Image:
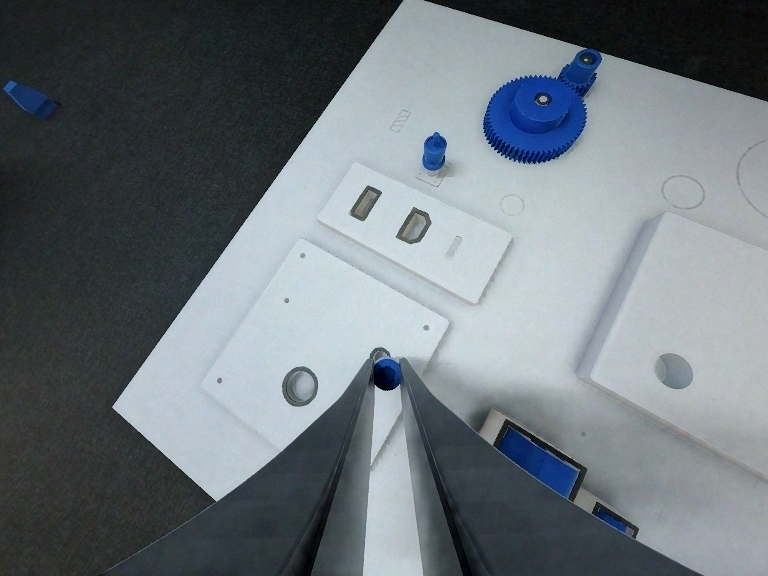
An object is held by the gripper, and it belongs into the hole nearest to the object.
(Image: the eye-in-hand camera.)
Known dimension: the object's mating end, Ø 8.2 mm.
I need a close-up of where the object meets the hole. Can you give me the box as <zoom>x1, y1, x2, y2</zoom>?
<zoom>340, 320, 440, 420</zoom>
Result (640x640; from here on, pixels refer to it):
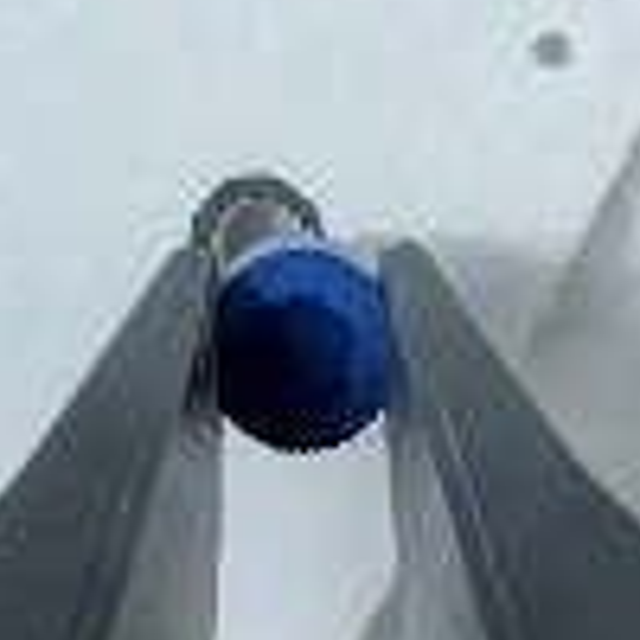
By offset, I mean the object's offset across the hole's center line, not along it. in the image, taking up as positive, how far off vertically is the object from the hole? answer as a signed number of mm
-1.8 mm
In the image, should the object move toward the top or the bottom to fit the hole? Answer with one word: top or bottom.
top
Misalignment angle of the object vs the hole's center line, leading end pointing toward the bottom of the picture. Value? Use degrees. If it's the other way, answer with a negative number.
-4.9
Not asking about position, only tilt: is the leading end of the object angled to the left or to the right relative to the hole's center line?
Left
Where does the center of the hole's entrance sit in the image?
x=257, y=248
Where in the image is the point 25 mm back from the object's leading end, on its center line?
x=301, y=340
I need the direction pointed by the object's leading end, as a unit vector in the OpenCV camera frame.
[0.02, 0.13, 0.99]
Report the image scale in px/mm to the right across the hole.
11.1
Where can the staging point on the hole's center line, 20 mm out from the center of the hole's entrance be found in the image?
x=226, y=262
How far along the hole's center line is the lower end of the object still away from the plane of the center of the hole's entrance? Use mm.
Can't tell exactly from nearly end-on: about 0 to 16 mm. A side view would settle it.
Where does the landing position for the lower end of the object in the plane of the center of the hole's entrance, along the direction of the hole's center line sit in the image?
x=315, y=269
